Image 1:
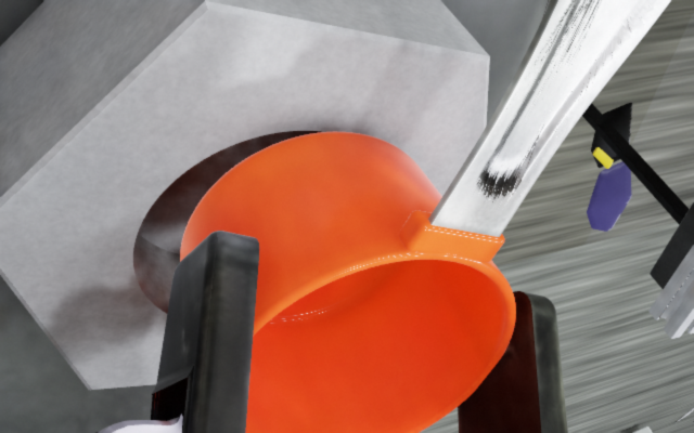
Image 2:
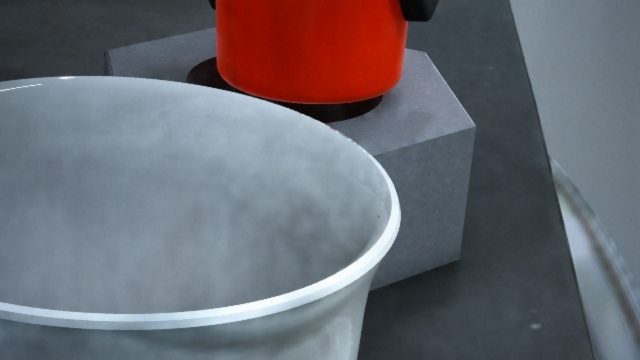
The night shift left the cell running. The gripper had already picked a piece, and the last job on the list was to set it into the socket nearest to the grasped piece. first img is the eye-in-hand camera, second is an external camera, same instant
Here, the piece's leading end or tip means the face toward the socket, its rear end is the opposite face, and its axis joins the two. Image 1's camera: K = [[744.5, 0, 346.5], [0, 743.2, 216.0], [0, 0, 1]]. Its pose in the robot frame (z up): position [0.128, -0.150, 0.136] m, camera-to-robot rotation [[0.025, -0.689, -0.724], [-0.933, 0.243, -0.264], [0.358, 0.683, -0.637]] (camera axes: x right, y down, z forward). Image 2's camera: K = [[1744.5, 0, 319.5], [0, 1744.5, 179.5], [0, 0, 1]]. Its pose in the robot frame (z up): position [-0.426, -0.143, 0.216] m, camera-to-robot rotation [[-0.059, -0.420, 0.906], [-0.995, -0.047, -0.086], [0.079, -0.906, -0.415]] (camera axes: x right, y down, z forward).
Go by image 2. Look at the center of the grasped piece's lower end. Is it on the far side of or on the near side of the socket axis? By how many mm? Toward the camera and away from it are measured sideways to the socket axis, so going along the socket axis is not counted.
far side, 2.2 mm
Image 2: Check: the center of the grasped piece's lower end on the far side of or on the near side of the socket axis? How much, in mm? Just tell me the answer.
far side, 2.2 mm
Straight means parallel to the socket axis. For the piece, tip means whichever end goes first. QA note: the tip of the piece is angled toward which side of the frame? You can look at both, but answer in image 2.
Right
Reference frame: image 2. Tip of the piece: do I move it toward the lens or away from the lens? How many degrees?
Away from the lens, 4°
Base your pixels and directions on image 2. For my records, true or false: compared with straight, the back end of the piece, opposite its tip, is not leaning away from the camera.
False
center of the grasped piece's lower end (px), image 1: (307, 232)
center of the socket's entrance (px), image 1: (272, 239)
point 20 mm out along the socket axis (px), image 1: (305, 317)
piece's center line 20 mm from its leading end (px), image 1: (340, 305)
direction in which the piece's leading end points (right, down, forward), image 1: [-0.34, -0.64, 0.69]
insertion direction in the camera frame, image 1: [-0.36, -0.68, 0.64]
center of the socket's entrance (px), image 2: (284, 85)
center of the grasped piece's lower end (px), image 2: (308, 78)
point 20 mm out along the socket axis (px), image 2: (290, 16)
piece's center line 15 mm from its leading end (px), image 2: (311, 25)
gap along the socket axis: 1.9 mm
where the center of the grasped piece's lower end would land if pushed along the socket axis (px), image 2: (308, 84)
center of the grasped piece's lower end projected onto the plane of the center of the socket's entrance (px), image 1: (304, 225)
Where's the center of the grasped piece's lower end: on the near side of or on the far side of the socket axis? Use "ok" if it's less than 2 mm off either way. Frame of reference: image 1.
ok
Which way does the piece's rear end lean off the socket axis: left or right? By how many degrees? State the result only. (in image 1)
0 degrees
